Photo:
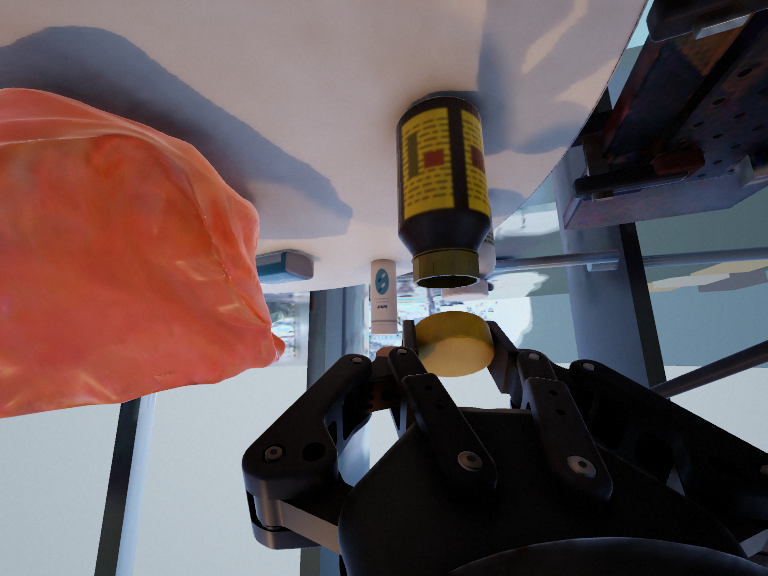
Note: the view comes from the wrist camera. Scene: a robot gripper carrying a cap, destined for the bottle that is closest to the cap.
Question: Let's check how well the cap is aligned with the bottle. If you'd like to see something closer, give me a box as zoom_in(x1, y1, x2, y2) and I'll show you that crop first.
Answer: zoom_in(380, 240, 520, 380)
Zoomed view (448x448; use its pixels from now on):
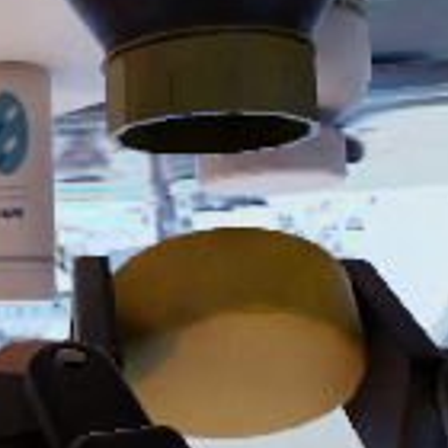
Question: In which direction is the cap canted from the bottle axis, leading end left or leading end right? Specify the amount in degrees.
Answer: 4° left
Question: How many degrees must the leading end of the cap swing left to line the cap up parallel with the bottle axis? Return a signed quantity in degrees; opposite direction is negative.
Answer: -4
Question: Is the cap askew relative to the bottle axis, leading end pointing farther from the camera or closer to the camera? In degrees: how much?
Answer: 31° farther
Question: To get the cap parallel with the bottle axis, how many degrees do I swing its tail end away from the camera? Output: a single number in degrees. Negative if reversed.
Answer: +31
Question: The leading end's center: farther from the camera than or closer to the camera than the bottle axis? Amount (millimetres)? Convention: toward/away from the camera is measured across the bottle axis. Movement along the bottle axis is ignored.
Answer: Hard to tell from this view: somewhere between 6.0 mm closer and 6.0 mm farther. I'd look again from closer, or from another side.
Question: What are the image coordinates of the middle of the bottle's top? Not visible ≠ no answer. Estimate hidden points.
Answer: [211, 137]
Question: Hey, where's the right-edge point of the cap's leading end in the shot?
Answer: [348, 287]
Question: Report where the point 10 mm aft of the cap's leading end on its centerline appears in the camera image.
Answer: [228, 348]
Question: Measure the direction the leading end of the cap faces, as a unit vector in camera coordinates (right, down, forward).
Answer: [0.04, -0.73, 0.68]
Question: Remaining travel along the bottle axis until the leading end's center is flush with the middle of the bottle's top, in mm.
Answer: 27.3 mm
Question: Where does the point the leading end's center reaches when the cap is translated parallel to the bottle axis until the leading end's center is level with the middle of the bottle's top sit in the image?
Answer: [212, 141]
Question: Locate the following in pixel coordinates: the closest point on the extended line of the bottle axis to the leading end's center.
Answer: [221, 296]
